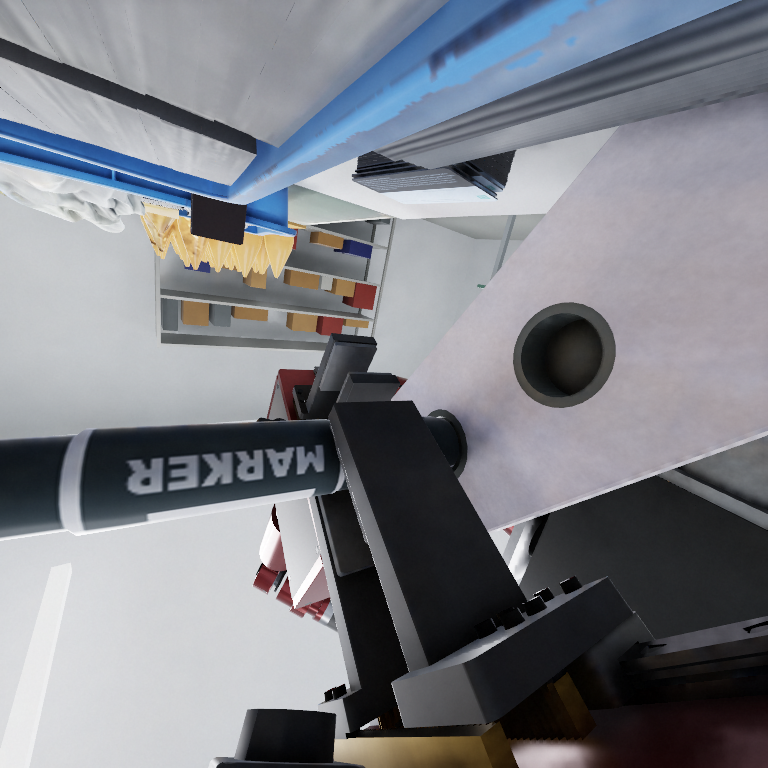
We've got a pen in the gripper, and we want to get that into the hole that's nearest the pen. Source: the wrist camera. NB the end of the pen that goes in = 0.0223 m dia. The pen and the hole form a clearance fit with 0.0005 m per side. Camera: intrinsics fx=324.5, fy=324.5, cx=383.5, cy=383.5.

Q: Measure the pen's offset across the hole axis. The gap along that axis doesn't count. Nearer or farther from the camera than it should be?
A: nearer
